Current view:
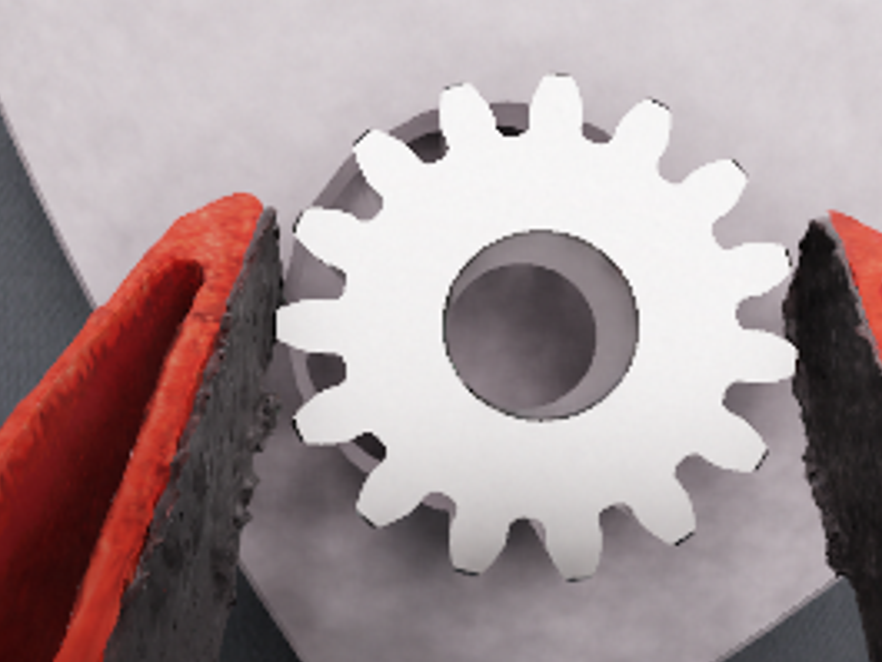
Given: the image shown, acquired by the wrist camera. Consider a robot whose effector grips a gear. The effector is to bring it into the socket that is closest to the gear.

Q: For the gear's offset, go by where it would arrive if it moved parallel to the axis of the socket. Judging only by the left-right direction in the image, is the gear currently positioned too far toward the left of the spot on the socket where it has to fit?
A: No

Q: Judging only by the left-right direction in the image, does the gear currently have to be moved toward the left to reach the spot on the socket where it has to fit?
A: Yes

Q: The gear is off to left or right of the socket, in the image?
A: Right

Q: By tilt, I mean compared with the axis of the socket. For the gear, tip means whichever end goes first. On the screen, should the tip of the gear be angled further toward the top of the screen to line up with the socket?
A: Yes

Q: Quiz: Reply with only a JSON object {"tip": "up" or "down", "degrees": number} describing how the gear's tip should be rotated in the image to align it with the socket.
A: {"tip": "up", "degrees": 3}

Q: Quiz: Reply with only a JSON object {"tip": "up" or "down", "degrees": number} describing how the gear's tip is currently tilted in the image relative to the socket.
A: {"tip": "down", "degrees": 3}

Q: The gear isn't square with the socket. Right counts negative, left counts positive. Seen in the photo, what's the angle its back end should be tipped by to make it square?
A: -2°

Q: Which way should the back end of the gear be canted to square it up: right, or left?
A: It should be canted right.

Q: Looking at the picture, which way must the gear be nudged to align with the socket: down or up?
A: Up
